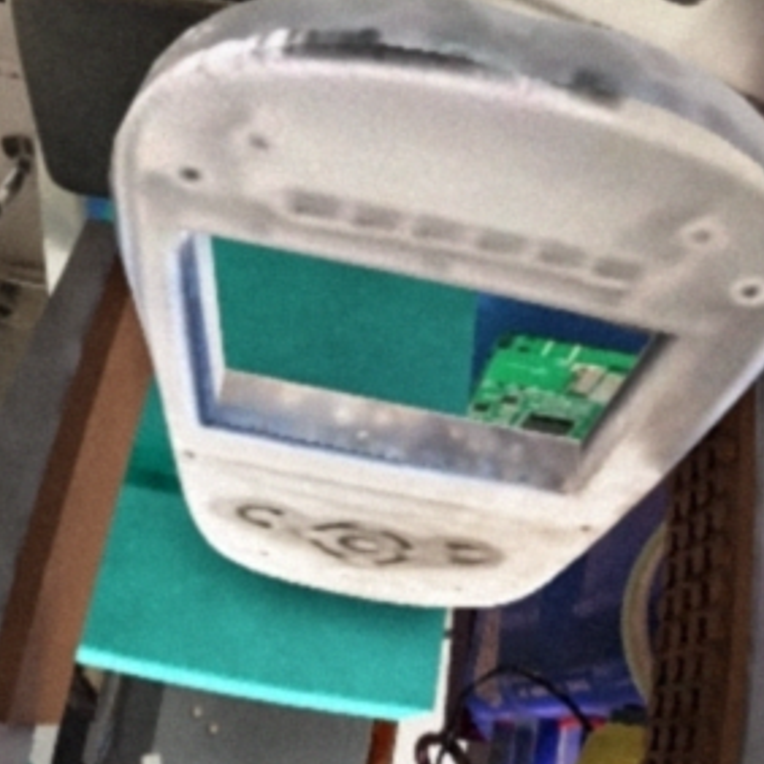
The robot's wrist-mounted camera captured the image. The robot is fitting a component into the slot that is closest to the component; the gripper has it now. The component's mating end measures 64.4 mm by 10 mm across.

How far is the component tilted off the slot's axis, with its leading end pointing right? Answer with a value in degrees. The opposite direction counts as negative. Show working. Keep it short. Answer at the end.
Leading end at [361, 576]
50 mm back along its center line: [394, 479]
If it were straight, that would be at [397, 510]
The difference has a component of 2.1 px left
At about 6.65 px/mm, that's 2.1 / 6.65 = 0.3 mm
Its tail end leans asin(0.3 / 50) = 0° that way
So: 0
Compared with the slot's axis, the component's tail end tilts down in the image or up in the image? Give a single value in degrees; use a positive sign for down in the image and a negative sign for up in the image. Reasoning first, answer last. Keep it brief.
Leading end at [361, 576]
50 mm back along its center line: [394, 479]
If it were straight, that would be at [397, 510]
The difference has a component of 31.5 px up in the image
At about 6.41 px/mm, that's 31.5 / 6.41 = 4.9 mm
Its tail end leans asin(4.9 / 50) = 6° that way, so its leading end points down in the image
So: -6
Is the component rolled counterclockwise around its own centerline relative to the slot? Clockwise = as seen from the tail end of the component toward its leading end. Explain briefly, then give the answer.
Across its leading end, its midline runs from [299, 564] to [422, 587]
Matched to the slot, that would run from [298, 566] to [422, 585]
So it's rolled about 2° clockwise
So: no
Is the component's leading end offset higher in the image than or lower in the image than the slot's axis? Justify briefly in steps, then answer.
Leading end at [361, 576], slot at [236, 476]
Gap along the axis ≈ 4.1 mm
Pushed straight in, it lands at [358, 580]
Its miss has a component of 101.2 px down in the image
Scale that way ≈ 4.59 px/mm
Offset = 101.2 / 4.59 = 22.0 mm
So: lower
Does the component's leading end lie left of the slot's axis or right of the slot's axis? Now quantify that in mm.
26.1 mm right
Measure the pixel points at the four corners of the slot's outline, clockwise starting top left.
[92, 419], [395, 474], [388, 531], [77, 474]
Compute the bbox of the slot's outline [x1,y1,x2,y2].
[77, 419, 395, 531]
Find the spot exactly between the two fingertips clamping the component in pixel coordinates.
[443, 274]
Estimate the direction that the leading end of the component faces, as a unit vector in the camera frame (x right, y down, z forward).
[-0.07, 0.55, 0.83]
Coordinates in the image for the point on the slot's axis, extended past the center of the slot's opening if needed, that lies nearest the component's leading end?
[235, 470]
